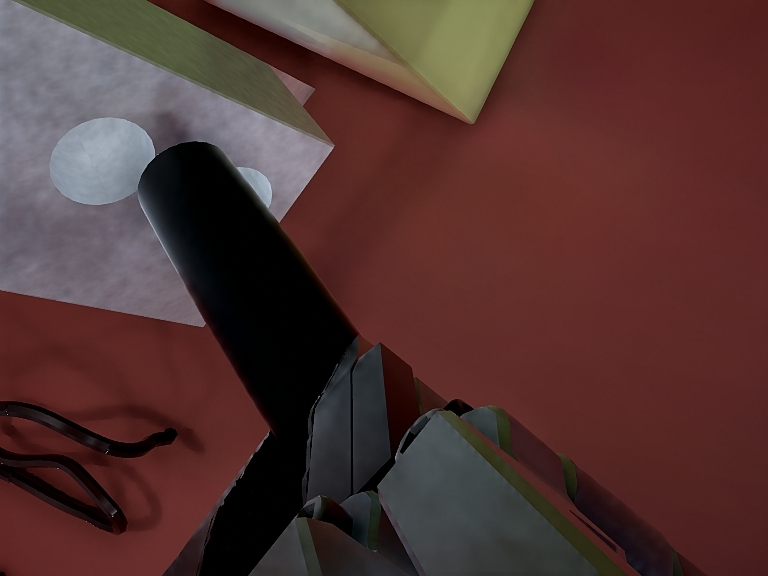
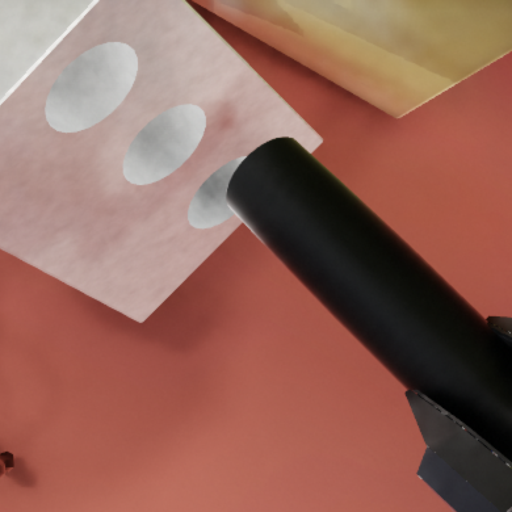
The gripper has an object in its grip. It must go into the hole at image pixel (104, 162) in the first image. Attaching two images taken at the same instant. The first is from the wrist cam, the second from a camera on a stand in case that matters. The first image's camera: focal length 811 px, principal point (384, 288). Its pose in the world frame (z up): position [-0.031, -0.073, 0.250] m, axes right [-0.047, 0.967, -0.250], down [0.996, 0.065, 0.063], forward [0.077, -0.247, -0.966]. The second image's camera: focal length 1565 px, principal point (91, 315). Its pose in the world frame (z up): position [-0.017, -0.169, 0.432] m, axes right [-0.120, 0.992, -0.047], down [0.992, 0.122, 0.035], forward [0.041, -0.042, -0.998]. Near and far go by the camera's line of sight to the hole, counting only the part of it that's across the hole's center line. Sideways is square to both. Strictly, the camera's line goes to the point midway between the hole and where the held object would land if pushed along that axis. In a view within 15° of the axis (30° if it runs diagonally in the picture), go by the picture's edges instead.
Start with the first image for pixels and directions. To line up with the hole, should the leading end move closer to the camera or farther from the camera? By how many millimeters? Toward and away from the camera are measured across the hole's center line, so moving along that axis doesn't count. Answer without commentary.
0.6 mm farther
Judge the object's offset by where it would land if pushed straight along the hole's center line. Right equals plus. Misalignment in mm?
12.2 mm
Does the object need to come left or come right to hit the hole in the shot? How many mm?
Left, 12.2 mm
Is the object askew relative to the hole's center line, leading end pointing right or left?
left
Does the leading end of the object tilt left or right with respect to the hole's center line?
left
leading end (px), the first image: (184, 181)
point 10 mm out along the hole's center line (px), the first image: (118, 190)
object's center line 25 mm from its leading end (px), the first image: (236, 259)
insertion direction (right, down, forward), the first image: [-0.49, -0.65, 0.58]
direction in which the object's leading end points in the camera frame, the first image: [-0.51, -0.64, 0.57]
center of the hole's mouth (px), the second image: (164, 145)
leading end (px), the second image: (260, 172)
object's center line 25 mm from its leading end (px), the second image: (339, 248)
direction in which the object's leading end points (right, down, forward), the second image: [-0.58, -0.66, 0.47]
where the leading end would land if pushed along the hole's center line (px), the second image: (211, 121)
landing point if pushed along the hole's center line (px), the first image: (156, 134)
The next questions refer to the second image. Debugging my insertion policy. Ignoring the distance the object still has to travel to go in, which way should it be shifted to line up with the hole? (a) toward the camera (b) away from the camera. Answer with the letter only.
a
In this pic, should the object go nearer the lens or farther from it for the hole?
Nearer
